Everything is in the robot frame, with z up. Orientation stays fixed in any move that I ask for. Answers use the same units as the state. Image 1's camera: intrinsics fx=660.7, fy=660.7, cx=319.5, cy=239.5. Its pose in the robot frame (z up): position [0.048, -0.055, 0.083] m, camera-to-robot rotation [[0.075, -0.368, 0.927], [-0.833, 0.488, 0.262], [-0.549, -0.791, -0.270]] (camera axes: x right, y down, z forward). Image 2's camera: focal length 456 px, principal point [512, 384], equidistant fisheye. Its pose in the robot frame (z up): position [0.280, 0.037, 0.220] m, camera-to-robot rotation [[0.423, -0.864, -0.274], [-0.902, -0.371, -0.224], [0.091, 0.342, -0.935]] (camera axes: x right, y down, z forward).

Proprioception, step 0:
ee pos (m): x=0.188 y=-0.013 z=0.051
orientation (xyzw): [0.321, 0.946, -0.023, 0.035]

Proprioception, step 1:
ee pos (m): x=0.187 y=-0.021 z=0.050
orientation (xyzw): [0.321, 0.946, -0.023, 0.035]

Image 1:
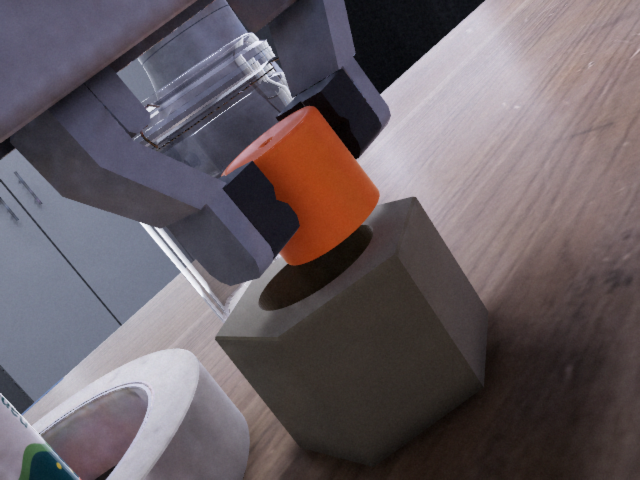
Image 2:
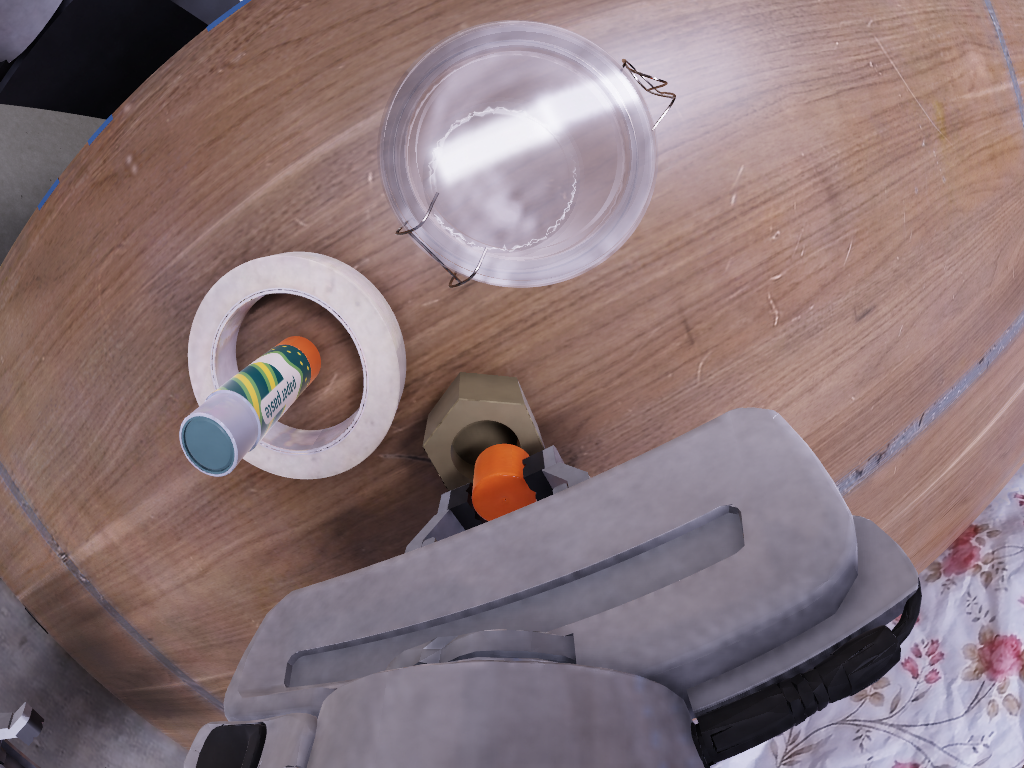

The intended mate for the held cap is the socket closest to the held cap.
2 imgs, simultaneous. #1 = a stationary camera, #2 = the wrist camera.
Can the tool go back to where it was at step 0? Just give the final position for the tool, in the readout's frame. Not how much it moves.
x=0.188 y=-0.013 z=0.051

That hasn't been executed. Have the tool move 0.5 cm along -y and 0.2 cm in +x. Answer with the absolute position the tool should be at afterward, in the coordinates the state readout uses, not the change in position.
x=0.189 y=-0.026 z=0.050

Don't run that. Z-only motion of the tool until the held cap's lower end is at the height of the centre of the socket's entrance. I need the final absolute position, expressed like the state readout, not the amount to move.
x=0.187 y=-0.021 z=0.043
